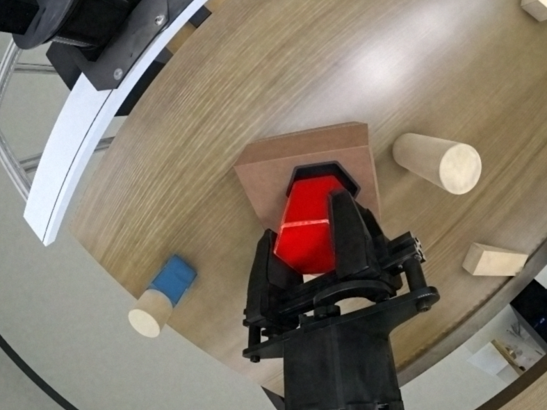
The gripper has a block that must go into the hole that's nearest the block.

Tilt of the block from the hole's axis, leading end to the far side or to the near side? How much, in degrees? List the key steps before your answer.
If it were straight, the block would be seen about 42° from end-on
It's seen about 37° from end-on
Its rear end leans 42 - 37 = 5° to the near side, so its leading end points to the far side
So: 5° to the far side
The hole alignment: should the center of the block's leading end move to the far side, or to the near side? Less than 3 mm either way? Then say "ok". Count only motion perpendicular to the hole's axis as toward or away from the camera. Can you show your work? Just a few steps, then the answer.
Leading end at (320, 203), hole at (322, 191)
Gap along the axis ≈ 8.6 mm
Pushed straight in, it lands at (321, 194)
Its miss has a component of 2.8 px to the far side
Scale that way ≈ 1.23 px/mm
Offset = 2.8 / 1.23 = 2.3 mm
So: ok
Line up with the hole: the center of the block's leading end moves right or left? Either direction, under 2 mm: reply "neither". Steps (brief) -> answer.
Leading end at (320, 203), hole at (322, 191)
Gap along the axis ≈ 8.6 mm
Pushed straight in, it lands at (321, 194)
Its miss has a component of 0.2 px left
Scale that way ≈ 1.6 px/mm
Offset = 0.2 / 1.6 = 0.1 mm
So: neither
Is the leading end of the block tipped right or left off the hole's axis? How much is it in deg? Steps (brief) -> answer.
Leading end at (320, 203)
30 mm back along its center line: (314, 237)
If it were straight, that would be at (313, 240)
The difference has a component of 0.9 px right
At about 1.9 px/mm, that's 0.9 / 1.9 = 0.5 mm
Its rear end leans asin(0.5 / 30) = 1° that way, so its leading end points left
So: 1° left
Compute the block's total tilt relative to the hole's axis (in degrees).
5
